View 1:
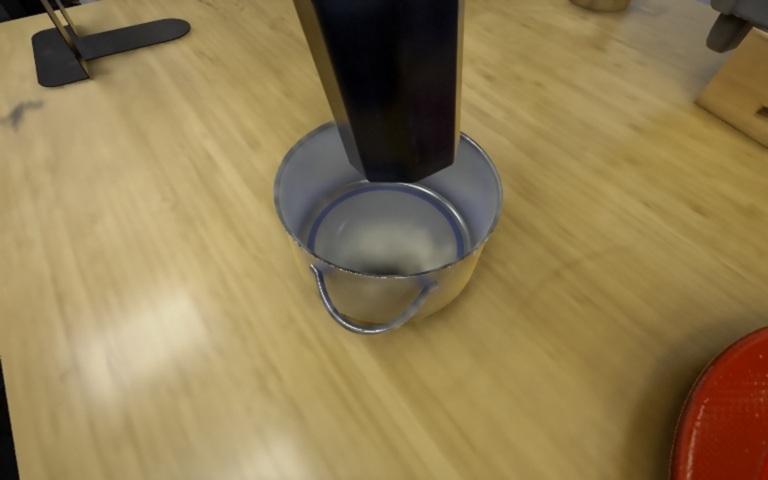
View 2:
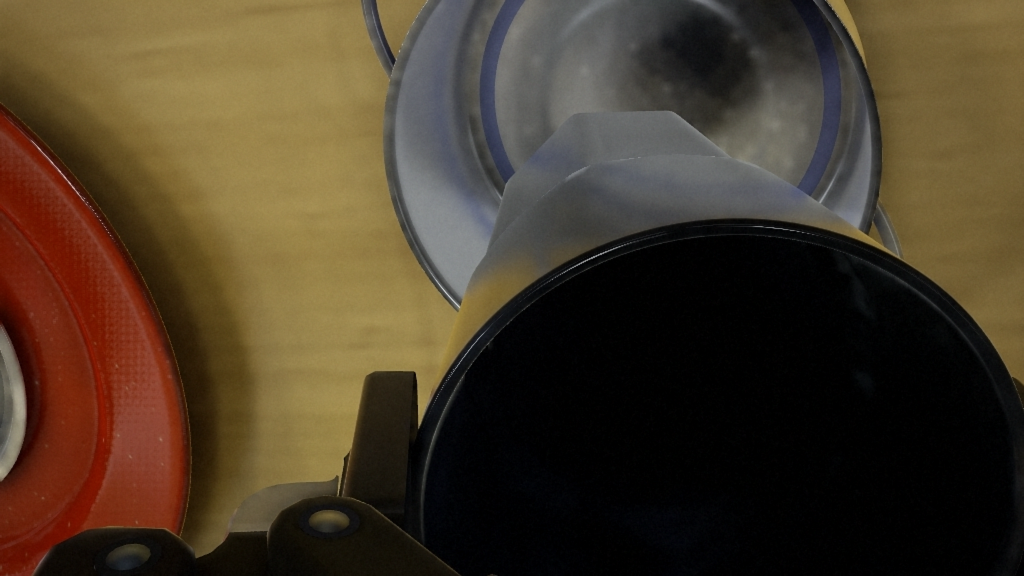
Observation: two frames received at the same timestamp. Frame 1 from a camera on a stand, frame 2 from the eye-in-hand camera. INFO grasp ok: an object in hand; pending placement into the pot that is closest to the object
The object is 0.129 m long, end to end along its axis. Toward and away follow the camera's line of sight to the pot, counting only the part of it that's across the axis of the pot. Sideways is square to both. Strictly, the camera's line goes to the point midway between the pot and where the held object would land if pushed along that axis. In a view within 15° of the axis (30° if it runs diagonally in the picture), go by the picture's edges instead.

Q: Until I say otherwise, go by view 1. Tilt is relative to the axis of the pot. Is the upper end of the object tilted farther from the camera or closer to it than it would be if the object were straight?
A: farther

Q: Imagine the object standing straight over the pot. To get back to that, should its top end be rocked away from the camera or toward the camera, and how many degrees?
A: Toward the camera, 10 degrees.

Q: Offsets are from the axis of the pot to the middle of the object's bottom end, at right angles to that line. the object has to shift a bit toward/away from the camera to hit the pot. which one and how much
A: toward, 7.8 mm

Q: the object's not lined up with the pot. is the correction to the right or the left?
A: to the left

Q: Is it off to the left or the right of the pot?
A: right

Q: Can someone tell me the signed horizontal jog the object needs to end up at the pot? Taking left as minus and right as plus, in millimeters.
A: -7.1 mm

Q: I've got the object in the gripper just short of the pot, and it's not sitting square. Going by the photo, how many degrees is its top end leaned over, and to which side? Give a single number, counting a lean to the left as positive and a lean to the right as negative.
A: 12°

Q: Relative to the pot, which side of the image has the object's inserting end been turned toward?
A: Right

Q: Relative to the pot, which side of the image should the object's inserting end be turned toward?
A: Left
